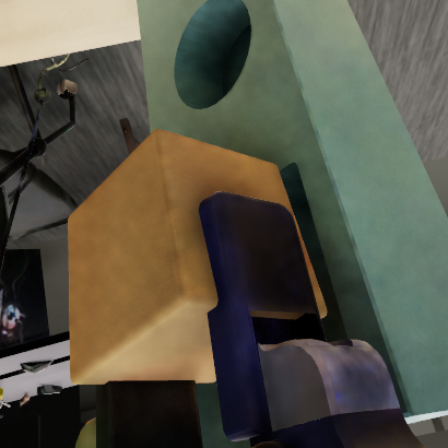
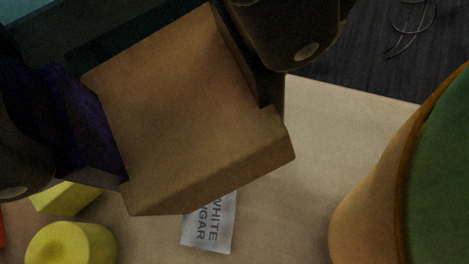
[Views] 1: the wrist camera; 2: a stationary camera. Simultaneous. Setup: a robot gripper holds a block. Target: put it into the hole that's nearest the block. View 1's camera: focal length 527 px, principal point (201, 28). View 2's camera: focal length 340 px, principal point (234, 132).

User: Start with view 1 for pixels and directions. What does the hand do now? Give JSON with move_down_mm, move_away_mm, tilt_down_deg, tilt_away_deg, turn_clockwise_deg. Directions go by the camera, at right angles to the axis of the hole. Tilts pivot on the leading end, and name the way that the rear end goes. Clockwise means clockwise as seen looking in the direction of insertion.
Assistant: {"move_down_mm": 0.7, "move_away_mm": -0.2, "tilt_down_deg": 3, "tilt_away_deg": 1, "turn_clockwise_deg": 7}

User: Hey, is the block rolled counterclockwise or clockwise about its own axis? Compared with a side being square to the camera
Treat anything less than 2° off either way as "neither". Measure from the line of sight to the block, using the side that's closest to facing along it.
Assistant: counterclockwise

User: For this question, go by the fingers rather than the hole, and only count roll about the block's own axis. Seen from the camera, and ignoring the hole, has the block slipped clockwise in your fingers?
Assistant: No

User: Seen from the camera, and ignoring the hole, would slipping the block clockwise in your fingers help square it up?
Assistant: Yes
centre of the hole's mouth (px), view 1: (256, 273)
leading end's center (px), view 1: (247, 269)
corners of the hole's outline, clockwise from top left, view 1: (193, 226), (295, 160), (349, 342), (217, 389)
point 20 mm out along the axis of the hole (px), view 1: (190, 268)
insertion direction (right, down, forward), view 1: [0.78, 0.31, 0.54]
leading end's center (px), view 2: (172, 66)
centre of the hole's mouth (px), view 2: (168, 56)
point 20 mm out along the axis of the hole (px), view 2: (196, 114)
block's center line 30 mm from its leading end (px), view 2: (216, 159)
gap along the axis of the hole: 3.0 mm
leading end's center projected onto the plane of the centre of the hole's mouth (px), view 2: (168, 58)
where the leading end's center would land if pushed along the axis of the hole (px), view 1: (256, 270)
